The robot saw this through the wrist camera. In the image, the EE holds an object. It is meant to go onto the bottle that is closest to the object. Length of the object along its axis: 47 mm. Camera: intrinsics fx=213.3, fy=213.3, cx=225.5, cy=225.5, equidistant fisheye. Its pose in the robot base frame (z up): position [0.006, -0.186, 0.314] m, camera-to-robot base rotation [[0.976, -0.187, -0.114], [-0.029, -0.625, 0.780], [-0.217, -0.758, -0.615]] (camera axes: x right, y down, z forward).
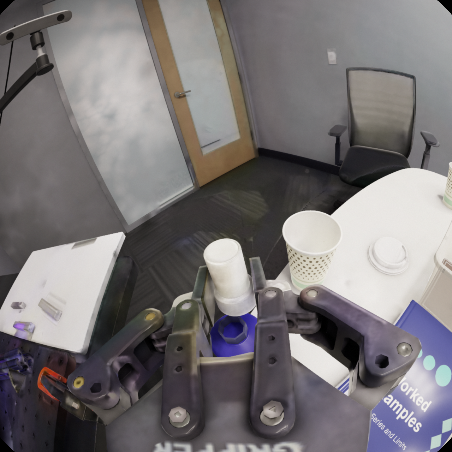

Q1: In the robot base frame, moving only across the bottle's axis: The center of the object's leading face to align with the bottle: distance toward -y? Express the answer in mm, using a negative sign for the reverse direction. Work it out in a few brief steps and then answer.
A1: Move to the right ≈ -12.1 mm, along [0.96, 0.29, 0.00]
Move further from the camera ≈ -3.5 mm, along [-0.29, 0.96, 0.00]
y: -12.1 × 0.29 + -3.5 × 0.96 = -6.9 mm
Final answer: 6.9
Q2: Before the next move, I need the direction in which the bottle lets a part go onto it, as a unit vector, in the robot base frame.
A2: [0.00, 0.00, -1.00]
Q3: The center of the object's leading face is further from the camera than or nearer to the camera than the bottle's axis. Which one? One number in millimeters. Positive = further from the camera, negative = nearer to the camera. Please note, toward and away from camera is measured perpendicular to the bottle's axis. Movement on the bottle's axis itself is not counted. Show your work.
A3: Lower end at (237, 299), bottle at (231, 327)
Gap along the axis ≈ 30.8 mm
Pushed straight on, it lands at (244, 317)
Its miss has a component of 3.7 px further from the camera
Scale that way ≈ 1.08 px/mm
Offset = 3.7 / 1.08 = 3.4 mm
Final answer: 3.4
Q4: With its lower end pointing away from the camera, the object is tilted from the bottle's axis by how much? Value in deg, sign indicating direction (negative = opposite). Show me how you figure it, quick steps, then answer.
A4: Lower end at (237, 299)
30 mm back along its center line: (228, 270)
If it were straight, that would be at (228, 273)
The difference has a component of 2.9 px further from the camera
At about 1.28 px/mm, that's 2.9 / 1.28 = 2.3 mm
Its back end leans asin(2.3 / 30) = 4° that way, so its lower end points nearer to the camera
Final answer: -4
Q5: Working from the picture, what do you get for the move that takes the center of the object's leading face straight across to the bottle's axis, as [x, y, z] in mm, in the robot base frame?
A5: [-10.5, -6.9, 0.0]
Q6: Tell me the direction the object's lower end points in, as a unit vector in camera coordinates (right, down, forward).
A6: [0.22, 0.81, 0.55]
